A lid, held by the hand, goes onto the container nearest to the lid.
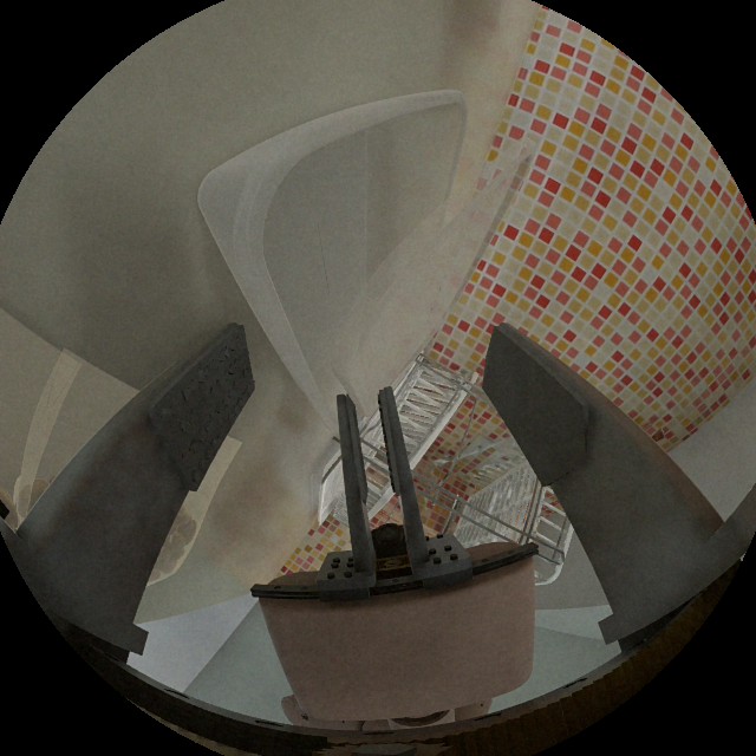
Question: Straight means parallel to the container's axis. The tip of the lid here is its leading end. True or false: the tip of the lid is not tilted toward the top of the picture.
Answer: False
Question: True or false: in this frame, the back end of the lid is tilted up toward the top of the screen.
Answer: False
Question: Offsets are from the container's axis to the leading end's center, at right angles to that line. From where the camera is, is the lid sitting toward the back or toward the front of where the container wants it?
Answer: back
